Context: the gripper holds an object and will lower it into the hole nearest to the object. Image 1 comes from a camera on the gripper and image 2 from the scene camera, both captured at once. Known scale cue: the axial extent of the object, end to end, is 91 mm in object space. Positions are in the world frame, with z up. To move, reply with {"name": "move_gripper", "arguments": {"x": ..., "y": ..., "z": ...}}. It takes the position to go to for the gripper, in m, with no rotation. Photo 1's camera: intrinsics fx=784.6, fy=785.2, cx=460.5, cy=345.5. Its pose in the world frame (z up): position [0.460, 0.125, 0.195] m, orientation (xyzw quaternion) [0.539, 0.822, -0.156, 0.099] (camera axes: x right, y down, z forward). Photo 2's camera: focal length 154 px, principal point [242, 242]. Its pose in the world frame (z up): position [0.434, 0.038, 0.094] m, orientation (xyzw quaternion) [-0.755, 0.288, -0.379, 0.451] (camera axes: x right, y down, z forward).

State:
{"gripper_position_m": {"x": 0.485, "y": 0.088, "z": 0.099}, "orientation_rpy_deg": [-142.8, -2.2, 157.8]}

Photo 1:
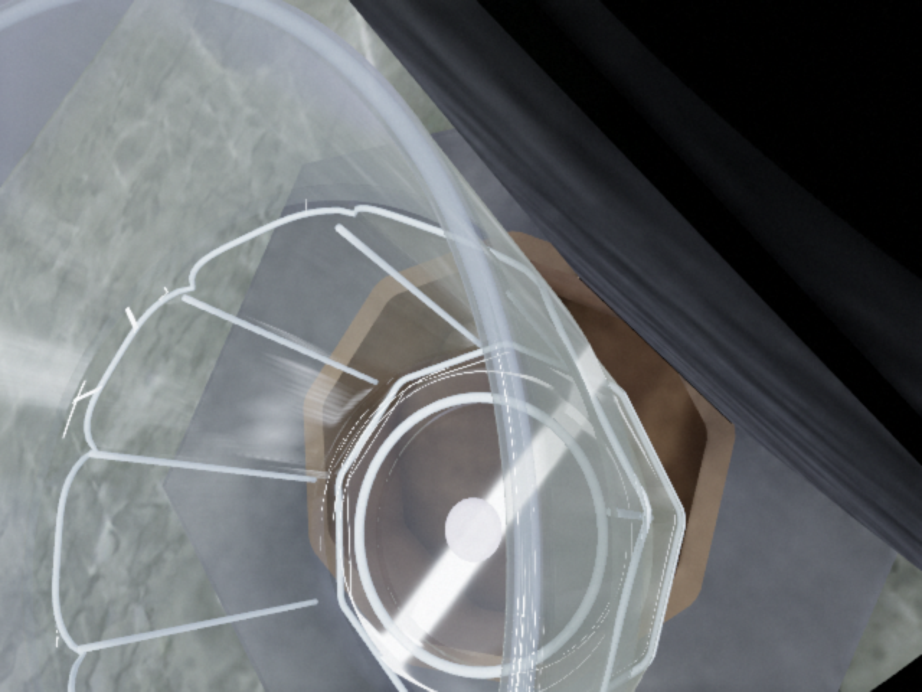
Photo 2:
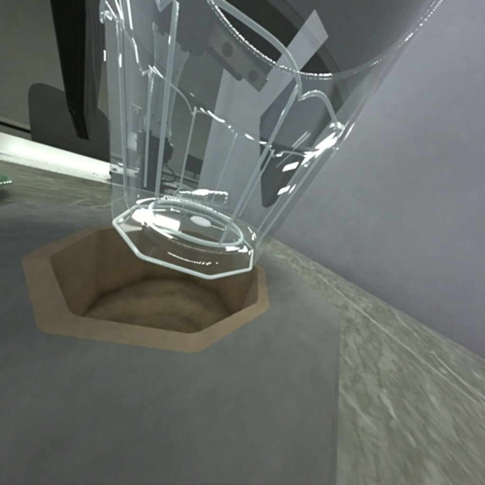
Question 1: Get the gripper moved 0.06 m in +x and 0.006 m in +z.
{"name": "move_gripper", "arguments": {"x": 0.545, "y": 0.088, "z": 0.105}}
